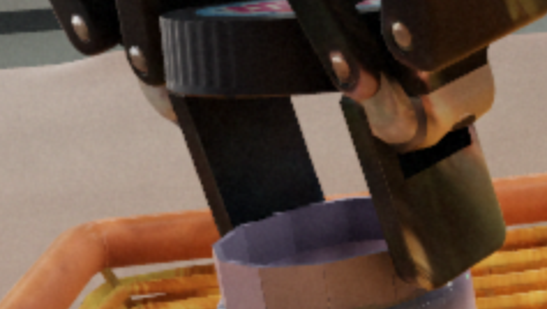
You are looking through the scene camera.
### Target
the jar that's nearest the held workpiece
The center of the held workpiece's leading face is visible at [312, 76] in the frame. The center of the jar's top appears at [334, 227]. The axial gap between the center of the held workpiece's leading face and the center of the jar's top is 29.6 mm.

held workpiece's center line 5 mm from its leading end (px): [310, 50]
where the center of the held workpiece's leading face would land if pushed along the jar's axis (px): [335, 226]
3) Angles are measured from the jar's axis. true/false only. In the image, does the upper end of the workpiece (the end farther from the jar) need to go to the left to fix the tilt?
true
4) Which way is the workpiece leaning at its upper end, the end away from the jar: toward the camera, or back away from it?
Back away from it
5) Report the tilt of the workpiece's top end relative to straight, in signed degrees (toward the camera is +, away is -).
-3°
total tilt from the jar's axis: 5°
